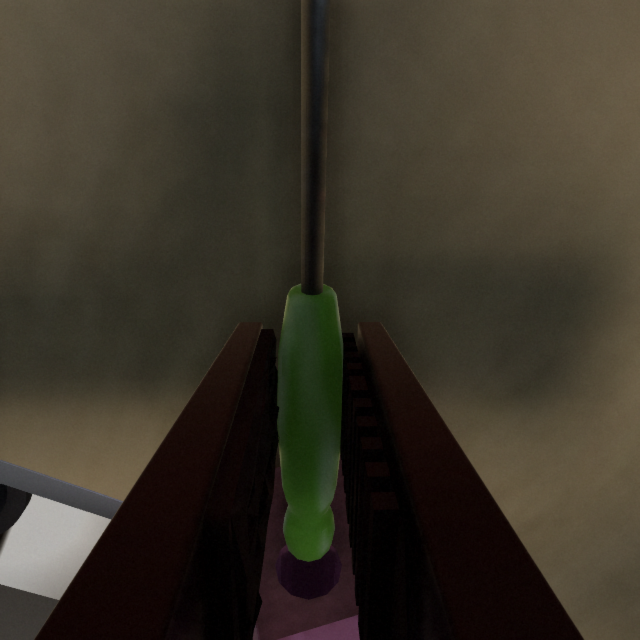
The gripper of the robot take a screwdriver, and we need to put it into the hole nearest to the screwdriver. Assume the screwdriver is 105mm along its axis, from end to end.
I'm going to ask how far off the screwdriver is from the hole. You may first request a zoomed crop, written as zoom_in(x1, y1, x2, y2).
zoom_in(170, 350, 460, 640)
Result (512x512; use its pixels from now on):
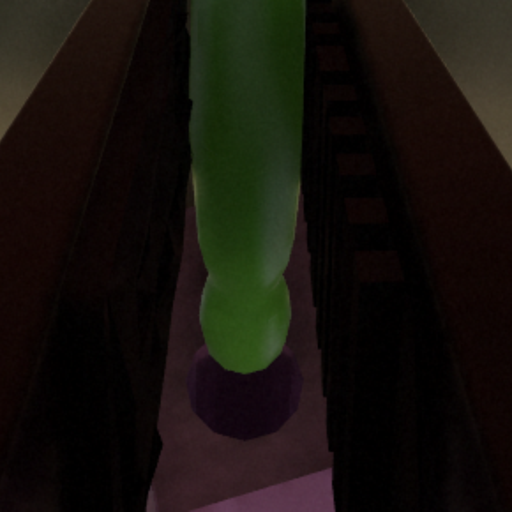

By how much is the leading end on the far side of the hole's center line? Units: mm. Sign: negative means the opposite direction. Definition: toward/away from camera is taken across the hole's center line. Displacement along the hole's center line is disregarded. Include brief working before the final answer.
Leading end at [244, 339], hole at [244, 380]
Gap along the axis ≈ 0.3 mm
Pushed straight in, it lands at [244, 341]
Its miss has a component of 38.6 px away from the camera
Scale that way ≈ 8.43 px/mm
Offset = 38.6 / 8.43 = 4.6 mm
So: +4.6
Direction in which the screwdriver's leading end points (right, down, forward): [-0.02, 0.88, 0.48]
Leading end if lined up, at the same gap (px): [244, 378]
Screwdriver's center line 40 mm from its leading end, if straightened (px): [255, 58]
